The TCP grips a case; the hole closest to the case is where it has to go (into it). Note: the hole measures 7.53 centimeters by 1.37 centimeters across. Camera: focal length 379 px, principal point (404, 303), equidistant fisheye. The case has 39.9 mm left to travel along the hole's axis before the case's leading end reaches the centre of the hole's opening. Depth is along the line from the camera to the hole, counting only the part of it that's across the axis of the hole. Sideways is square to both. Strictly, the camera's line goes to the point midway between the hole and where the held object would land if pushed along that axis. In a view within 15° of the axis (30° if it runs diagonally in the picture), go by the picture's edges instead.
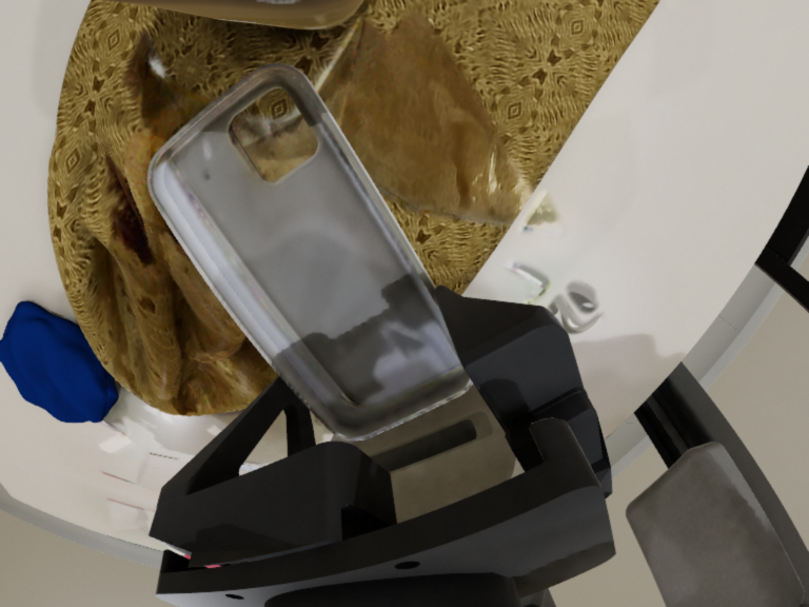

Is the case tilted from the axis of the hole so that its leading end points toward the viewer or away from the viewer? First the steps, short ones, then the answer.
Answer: Leading end at (412, 412)
50 mm back along its center line: (349, 326)
If it were straight, that would be at (356, 341)
The difference has a component of 19.4 px away from the viewer
At about 1.56 px/mm, that's 19.4 / 1.56 = 12.4 mm
Its back end leans asin(12.4 / 50) = 14° that way, so its leading end points toward the viewer
Answer: toward

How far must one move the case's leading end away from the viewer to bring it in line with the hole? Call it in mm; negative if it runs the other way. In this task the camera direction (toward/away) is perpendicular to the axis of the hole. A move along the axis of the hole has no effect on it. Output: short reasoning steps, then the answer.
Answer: Leading end at (412, 412), hole at (409, 453)
Gap along the axis ≈ 39.9 mm
Pushed straight in, it lands at (443, 449)
Its miss has a component of 19.8 px toward the viewer
Scale that way ≈ 1.54 px/mm
Offset = 19.8 / 1.54 = 12.9 mm
Answer: 12.9
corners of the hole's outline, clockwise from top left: (349, 464), (471, 417), (478, 437), (351, 484)
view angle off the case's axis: 54 deg
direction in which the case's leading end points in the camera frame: [0.50, 0.79, 0.36]
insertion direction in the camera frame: [0.42, 0.69, 0.59]
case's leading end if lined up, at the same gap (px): (374, 417)
